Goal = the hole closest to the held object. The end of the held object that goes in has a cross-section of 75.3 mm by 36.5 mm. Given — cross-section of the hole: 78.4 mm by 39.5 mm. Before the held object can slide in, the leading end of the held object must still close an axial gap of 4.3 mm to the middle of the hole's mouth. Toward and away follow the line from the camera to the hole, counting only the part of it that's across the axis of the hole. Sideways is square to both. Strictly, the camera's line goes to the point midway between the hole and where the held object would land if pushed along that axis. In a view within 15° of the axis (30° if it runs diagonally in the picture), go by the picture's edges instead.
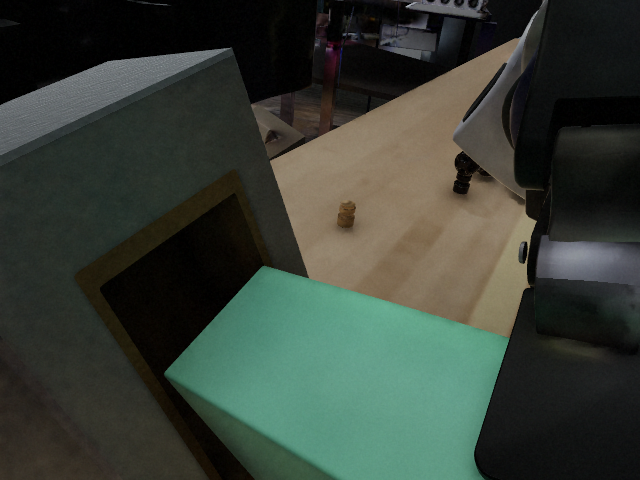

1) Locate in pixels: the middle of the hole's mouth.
(233, 353)
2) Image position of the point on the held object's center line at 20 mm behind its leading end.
(326, 427)
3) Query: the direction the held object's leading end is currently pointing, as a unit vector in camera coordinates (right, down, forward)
[-0.77, -0.18, 0.61]
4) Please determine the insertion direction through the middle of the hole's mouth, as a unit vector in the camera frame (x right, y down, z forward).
[-0.76, -0.18, 0.62]
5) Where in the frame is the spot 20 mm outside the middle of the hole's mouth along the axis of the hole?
(287, 380)
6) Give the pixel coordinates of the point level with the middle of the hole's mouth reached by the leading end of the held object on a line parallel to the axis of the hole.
(261, 392)
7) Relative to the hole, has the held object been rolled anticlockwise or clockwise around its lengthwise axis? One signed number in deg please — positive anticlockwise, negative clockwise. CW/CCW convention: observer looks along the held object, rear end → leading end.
+6
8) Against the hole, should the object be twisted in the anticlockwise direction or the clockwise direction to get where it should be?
clockwise
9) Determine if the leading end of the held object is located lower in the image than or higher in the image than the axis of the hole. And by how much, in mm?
5.7 mm lower
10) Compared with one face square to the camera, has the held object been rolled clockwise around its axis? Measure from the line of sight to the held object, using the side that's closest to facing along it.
yes
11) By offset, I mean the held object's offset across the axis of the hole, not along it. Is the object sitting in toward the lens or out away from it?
out
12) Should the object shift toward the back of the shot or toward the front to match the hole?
Toward the front
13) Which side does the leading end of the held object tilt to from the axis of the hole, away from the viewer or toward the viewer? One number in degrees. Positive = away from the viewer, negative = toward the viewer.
-1
